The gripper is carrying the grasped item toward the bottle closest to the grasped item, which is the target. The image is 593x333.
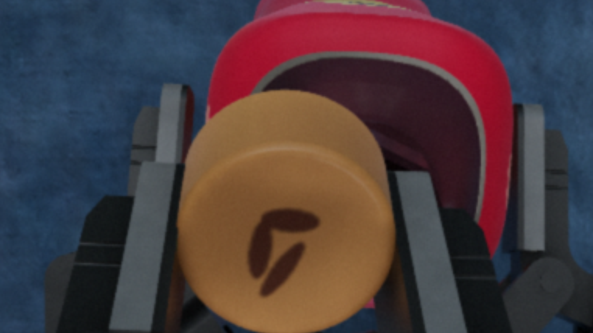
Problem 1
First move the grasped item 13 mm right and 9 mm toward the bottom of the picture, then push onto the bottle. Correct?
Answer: No. Tilt the grasped item's tail end 16° toward the top of the picture, pivoting on its leading end. Then make that move, and push it straight on.

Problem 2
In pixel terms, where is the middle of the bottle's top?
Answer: (369, 222)

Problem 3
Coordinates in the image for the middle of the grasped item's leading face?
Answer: (284, 182)

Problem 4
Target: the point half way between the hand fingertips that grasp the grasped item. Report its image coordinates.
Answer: (282, 243)

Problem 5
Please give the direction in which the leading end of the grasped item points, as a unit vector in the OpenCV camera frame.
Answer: [0.01, -0.32, 0.95]

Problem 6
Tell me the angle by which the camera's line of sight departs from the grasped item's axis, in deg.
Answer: 28

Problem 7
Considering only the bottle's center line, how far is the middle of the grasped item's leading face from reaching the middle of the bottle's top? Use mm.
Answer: Hard to tell from nearly end-on: about 0 to 19 mm. A look from the side would help.

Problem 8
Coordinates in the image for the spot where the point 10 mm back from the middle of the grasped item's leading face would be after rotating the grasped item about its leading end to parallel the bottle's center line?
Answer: (282, 197)

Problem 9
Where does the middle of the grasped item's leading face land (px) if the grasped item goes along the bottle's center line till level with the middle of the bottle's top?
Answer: (286, 167)
